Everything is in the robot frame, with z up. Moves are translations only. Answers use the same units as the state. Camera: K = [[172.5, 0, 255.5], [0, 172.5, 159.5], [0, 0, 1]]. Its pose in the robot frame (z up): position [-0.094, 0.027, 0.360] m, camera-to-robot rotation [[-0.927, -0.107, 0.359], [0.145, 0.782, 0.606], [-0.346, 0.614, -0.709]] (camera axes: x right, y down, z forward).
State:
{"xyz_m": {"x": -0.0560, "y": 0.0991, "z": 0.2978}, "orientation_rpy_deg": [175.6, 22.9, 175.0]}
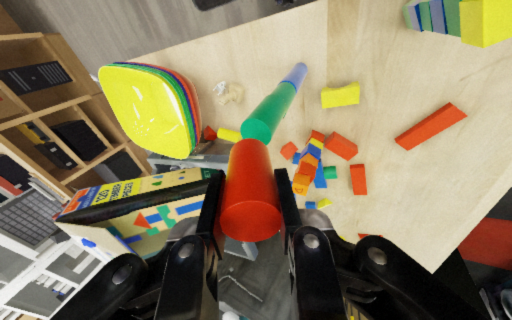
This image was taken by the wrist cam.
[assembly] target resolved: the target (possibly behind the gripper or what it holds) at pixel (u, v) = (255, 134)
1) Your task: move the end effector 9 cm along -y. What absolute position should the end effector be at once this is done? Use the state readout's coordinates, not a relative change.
{"x": -0.0560, "y": 0.0091, "z": 0.2978}
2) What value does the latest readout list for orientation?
[175.6, 22.9, 175.0]
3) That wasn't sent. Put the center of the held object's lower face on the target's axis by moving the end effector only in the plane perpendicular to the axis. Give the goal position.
{"x": -0.0494, "y": 0.0982, "z": 0.2978}
